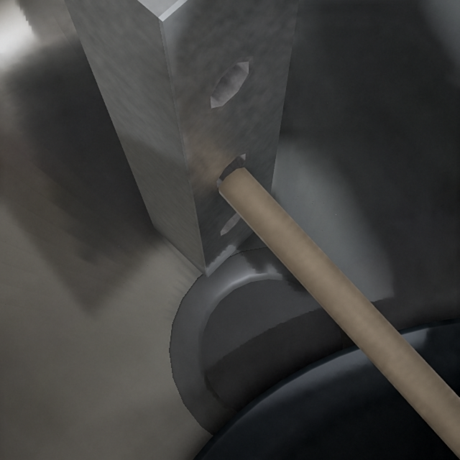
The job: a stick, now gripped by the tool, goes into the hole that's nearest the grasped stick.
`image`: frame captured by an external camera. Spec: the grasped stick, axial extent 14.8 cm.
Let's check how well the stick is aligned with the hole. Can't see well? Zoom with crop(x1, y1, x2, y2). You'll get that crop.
crop(170, 100, 330, 260)
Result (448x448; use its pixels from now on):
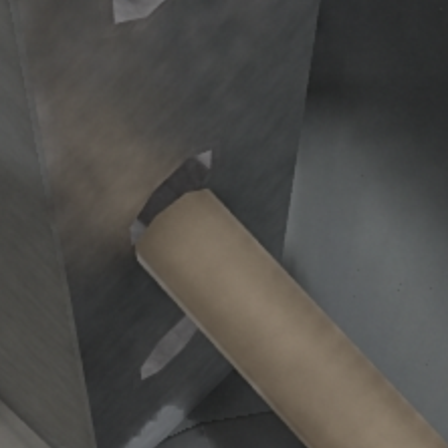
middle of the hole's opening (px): (171, 198)
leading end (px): (172, 224)
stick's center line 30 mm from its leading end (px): (357, 424)
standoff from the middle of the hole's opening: 1.8 mm
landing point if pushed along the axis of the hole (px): (160, 213)

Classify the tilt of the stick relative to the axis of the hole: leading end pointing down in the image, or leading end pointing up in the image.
up

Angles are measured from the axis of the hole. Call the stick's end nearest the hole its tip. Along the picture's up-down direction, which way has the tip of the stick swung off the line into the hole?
Upward

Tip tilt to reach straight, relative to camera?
4° toward the camera.

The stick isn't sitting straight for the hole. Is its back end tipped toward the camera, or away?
Toward
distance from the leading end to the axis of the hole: 2.2 mm
